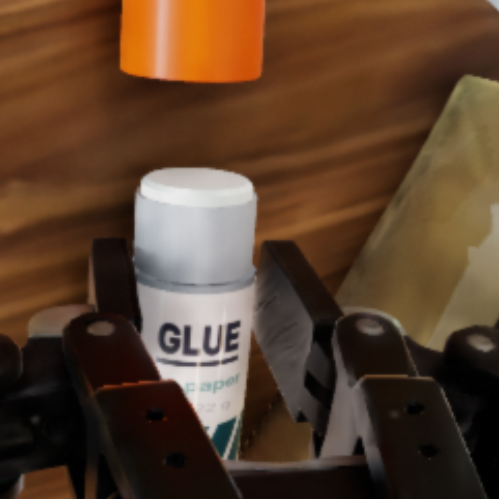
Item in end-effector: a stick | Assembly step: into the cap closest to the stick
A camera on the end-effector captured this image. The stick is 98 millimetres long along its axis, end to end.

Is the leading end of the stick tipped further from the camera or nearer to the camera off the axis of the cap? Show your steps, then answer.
Leading end at (197, 177)
30 mm back along its center line: (189, 317)
If it were straight, that would be at (188, 314)
The difference has a component of 2.5 px nearer to the camera
At about 1.95 px/mm, that's 2.5 / 1.95 = 1.3 mm
Its tail end leans asin(1.3 / 30) = 2° that way, so its leading end points further from the camera
Answer: further
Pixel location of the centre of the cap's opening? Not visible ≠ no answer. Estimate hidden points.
(190, 71)
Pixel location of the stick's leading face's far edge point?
(197, 166)
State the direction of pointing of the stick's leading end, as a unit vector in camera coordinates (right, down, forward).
[0.01, -0.96, -0.29]
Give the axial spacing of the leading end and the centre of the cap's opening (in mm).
21.2
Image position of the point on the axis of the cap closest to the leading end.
(185, 177)
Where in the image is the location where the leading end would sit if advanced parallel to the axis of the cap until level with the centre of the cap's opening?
(203, 71)
